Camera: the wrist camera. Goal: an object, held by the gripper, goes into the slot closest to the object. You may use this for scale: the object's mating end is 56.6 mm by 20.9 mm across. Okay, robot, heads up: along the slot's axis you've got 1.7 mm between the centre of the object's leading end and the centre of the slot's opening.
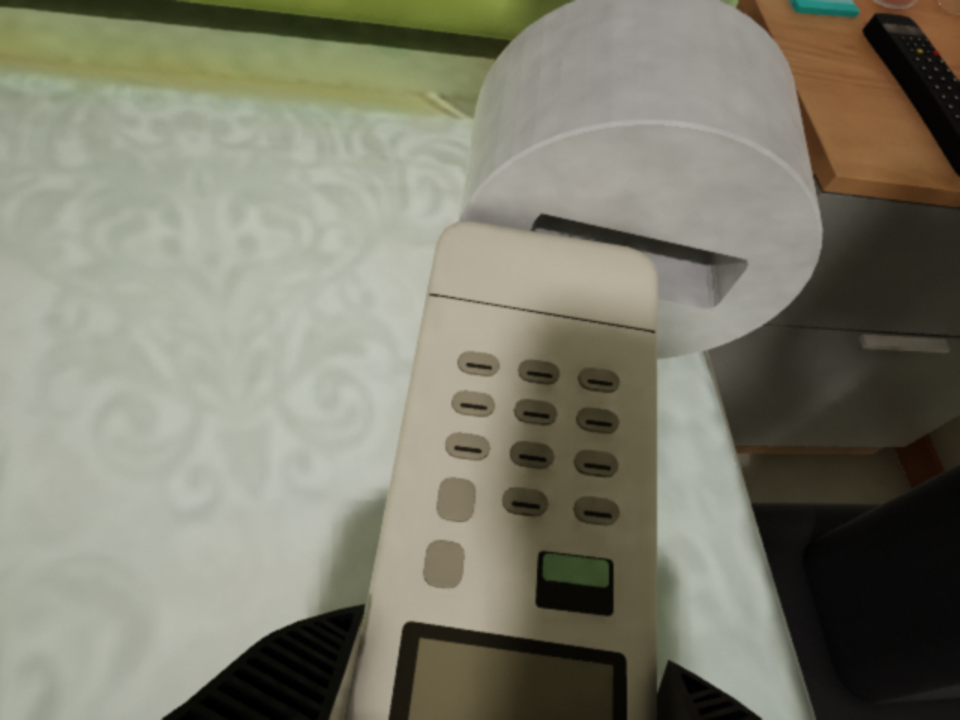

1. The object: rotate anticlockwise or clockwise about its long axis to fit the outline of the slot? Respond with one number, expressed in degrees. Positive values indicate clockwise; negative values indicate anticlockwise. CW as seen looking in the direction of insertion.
6
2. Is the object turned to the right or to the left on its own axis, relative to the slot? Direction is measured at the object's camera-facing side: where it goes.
left
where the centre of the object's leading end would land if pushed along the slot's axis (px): (544, 249)
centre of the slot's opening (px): (631, 264)
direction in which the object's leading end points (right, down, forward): [0.11, -0.84, 0.53]
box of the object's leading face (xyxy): [450, 214, 645, 291]
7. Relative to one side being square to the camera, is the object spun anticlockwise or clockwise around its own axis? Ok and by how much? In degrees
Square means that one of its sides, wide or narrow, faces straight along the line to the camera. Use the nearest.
clockwise, 6°
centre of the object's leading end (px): (544, 254)
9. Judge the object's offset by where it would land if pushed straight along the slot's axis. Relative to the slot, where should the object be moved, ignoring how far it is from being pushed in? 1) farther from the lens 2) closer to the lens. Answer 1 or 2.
1
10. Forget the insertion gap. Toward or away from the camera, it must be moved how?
Away from the camera
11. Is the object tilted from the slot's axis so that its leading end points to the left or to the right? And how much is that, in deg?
right, 1°
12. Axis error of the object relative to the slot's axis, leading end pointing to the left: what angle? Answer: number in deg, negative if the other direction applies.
-1
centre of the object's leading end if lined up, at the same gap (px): (631, 269)
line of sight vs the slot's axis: 49°
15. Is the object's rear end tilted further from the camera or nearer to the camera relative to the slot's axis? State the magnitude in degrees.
further, 1°
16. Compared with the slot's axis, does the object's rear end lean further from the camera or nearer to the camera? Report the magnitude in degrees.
further, 1°
